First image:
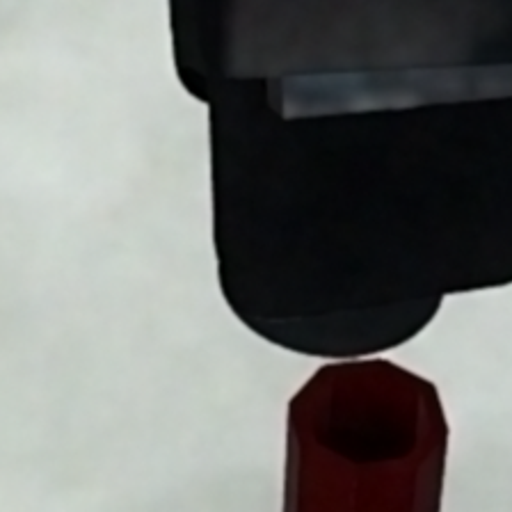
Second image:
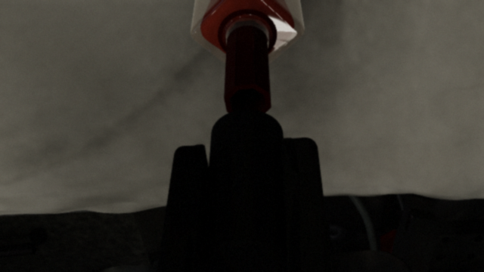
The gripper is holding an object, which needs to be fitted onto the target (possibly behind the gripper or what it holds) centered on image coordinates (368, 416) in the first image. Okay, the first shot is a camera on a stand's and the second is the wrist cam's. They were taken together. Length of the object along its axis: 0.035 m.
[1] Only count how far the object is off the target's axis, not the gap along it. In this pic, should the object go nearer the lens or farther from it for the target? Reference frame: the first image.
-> Farther
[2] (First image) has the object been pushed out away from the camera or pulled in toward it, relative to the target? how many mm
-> pulled in toward the camera, 0.7 mm
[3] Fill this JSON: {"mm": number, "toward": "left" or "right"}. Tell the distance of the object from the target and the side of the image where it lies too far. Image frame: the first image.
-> {"mm": 3.5, "toward": "left"}
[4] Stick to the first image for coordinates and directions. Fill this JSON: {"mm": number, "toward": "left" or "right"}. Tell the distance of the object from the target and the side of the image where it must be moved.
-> {"mm": 3.5, "toward": "right"}
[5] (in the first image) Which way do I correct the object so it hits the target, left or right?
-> right
